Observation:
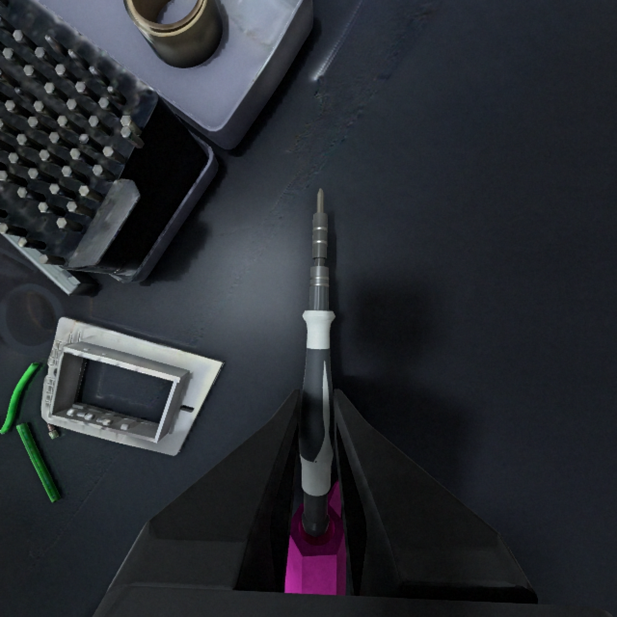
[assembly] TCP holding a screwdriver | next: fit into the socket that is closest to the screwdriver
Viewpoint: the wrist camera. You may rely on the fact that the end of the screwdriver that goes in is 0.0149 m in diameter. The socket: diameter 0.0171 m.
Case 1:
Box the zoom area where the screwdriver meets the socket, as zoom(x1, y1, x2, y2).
zoom(260, 420, 420, 580)
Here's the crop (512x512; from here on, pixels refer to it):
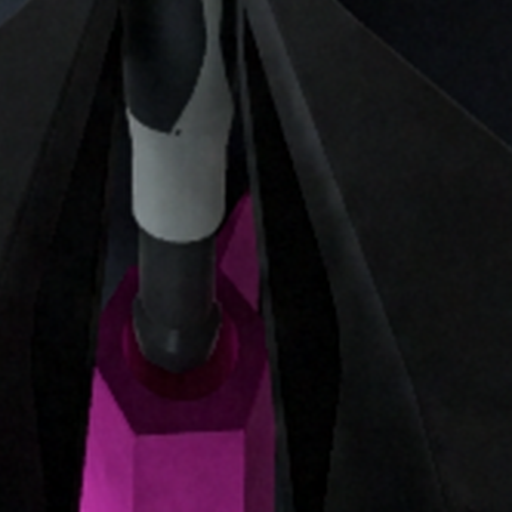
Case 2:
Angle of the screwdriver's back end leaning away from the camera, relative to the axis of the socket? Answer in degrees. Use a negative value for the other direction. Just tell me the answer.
+4
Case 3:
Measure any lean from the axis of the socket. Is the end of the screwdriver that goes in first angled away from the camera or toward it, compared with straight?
toward
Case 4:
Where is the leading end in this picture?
[176, 333]
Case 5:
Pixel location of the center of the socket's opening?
[180, 339]
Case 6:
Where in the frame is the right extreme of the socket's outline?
[238, 342]
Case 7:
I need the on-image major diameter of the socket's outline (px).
118 px
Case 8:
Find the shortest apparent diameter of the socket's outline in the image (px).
112 px
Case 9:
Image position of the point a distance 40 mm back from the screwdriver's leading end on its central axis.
[180, 60]
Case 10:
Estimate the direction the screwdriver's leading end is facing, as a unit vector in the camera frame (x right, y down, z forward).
[-0.02, 1.00, -0.03]
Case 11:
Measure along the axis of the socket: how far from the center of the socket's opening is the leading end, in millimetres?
0.6 mm
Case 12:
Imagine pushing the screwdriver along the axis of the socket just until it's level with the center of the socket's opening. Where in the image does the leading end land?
[176, 337]
